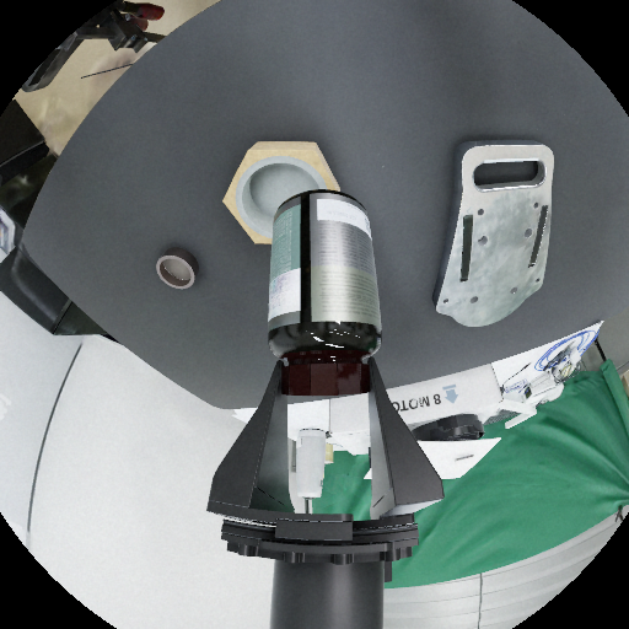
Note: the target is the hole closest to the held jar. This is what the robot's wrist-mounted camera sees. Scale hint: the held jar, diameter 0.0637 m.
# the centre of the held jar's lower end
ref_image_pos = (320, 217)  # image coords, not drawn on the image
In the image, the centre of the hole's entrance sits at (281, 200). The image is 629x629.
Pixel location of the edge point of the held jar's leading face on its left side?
(276, 214)
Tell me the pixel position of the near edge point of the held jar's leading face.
(331, 188)
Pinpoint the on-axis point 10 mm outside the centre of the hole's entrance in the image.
(279, 205)
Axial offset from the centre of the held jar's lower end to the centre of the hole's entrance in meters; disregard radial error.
Hard to tell at this size: probably 0.0250 to 0.0490 m. A closer look would help.
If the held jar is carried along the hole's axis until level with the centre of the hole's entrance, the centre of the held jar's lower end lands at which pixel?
(320, 193)
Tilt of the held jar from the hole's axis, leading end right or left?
Left
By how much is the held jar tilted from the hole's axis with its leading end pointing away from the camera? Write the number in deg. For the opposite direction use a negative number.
-25
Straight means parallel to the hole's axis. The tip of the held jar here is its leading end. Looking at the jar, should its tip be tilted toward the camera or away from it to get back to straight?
away
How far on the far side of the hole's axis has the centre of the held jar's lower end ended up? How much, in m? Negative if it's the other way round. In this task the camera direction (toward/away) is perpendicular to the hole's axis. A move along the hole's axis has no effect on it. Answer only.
-0.0121
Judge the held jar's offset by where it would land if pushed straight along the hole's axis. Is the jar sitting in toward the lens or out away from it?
in
